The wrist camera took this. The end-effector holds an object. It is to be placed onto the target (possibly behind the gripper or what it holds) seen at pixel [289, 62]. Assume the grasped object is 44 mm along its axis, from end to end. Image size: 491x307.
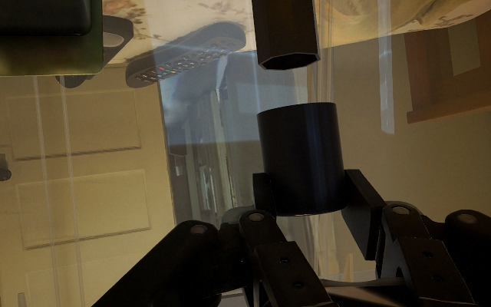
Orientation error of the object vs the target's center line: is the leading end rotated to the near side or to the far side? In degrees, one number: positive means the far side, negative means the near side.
-1

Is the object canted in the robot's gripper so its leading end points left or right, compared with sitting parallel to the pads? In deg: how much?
Left, 5°

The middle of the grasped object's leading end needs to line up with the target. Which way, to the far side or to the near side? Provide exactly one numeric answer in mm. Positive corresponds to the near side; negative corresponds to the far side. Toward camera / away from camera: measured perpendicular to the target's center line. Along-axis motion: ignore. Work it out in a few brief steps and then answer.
Leading end at (295,110), target at (289,62)
Gap along the axis ≈ 23.0 mm
Pushed straight on, it lands at (290,58)
Its miss has a component of 4.0 px to the near side
Scale that way ≈ 0.6 px/mm
Offset = 4.0 / 0.6 = 6.7 mm
Answer: -6.7

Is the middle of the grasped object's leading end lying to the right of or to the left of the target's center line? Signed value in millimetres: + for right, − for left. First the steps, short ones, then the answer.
Leading end at (295,110), target at (289,62)
Gap along the axis ≈ 23.0 mm
Pushed straight on, it lands at (290,58)
Its miss has a component of 0.7 px right
Scale that way ≈ 2.26 px/mm
Offset = 0.7 / 2.26 = 0.3 mm
Answer: 0.3

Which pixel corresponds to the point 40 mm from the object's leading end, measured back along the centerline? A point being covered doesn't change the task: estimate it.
(307,201)

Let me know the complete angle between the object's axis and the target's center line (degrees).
1°
